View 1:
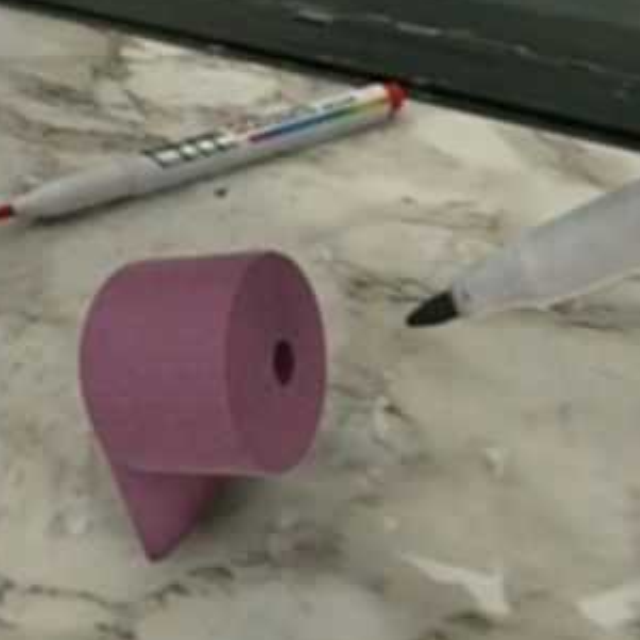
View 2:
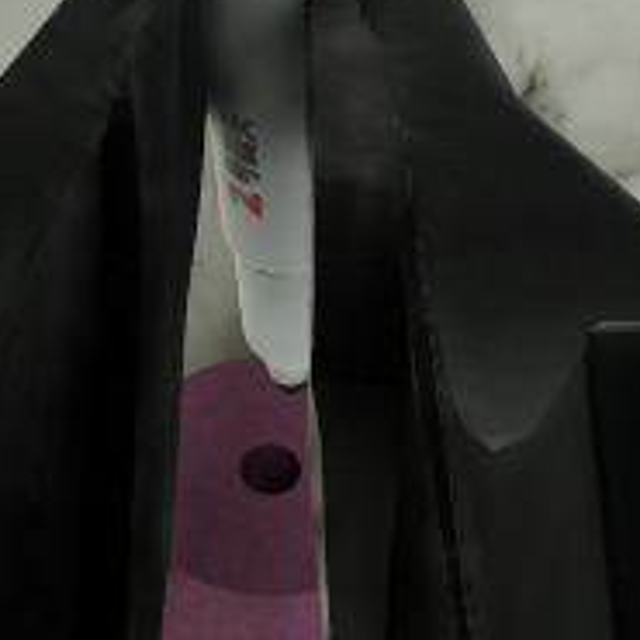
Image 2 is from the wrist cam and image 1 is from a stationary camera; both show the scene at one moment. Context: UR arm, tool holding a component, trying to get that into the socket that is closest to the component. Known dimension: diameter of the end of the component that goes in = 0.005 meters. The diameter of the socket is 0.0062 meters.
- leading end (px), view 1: [406, 323]
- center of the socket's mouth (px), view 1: [284, 362]
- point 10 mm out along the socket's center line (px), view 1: [354, 361]
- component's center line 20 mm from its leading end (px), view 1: [571, 253]
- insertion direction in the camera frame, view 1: [-0.95, 0.02, 0.31]
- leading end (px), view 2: [292, 392]
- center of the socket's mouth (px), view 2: [270, 469]
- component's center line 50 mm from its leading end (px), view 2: [279, 134]
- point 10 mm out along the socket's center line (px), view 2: [278, 399]
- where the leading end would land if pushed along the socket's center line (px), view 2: [276, 524]
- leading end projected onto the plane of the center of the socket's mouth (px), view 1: [265, 328]
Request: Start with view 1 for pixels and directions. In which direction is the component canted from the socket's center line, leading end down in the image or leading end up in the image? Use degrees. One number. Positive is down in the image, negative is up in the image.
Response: 19
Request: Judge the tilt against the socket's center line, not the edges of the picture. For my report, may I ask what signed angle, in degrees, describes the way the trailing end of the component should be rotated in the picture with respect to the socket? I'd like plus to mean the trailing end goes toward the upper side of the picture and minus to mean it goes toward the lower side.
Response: -19°
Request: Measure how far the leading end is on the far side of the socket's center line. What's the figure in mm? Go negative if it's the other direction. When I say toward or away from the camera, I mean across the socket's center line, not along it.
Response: -4.8
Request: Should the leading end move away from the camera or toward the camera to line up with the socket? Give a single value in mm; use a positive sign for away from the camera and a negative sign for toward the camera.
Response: 4.8
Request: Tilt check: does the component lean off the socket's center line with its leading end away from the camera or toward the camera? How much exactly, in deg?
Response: away, 9 degrees
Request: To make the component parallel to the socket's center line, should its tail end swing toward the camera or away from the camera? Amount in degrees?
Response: away, 9 degrees
